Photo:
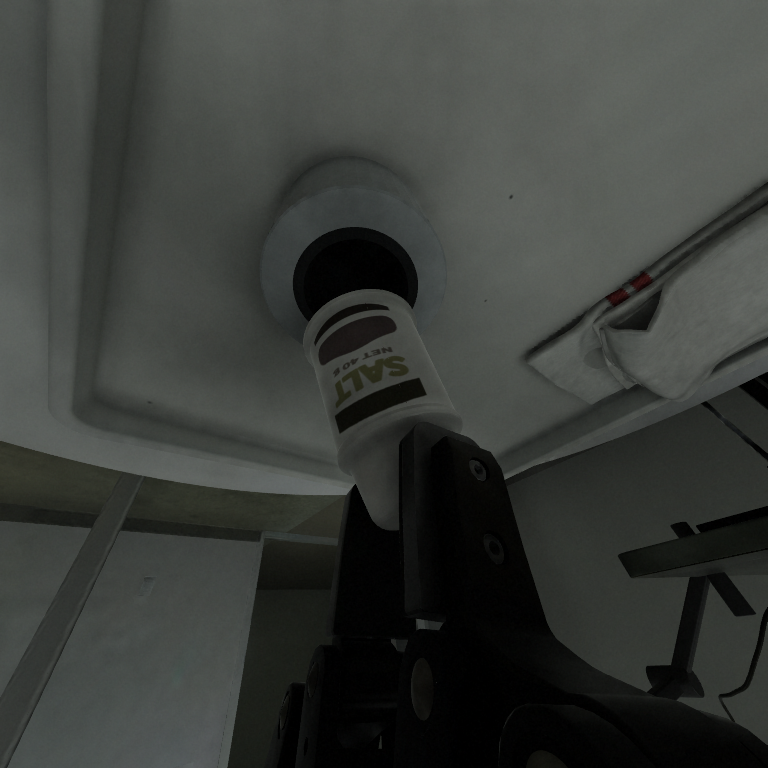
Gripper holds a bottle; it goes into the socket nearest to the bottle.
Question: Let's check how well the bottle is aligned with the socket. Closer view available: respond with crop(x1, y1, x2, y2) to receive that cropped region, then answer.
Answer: crop(180, 200, 500, 520)
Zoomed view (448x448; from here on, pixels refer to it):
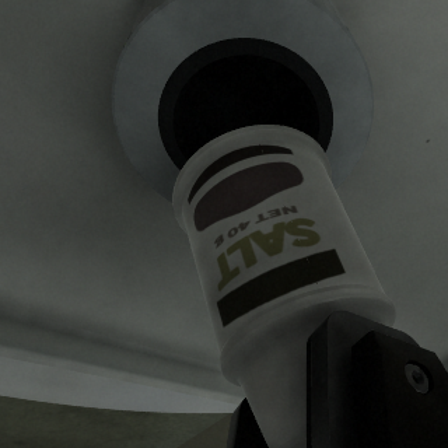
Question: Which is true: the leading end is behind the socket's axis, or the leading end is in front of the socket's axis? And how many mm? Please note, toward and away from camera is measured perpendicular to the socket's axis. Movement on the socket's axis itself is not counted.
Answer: Behind, 3 mm
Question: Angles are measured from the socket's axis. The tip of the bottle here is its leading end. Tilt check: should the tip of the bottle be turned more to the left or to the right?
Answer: right
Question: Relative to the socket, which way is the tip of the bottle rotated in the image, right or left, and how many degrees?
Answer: Left, 12 degrees
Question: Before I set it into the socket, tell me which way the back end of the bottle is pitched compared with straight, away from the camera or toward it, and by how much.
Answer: Away from the camera by 6°
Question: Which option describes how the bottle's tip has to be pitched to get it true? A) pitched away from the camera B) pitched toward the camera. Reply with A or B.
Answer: A
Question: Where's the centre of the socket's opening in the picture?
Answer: [247, 130]
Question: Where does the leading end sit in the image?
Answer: [254, 193]
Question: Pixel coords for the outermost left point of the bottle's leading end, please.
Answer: [174, 209]
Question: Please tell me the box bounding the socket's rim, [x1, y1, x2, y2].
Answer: [173, 55, 319, 188]
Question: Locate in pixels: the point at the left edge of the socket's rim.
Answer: [174, 134]
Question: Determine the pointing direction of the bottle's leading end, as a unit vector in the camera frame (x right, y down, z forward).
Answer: [-0.30, -0.77, 0.56]
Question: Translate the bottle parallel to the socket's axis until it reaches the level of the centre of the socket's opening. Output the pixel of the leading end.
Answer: [250, 139]
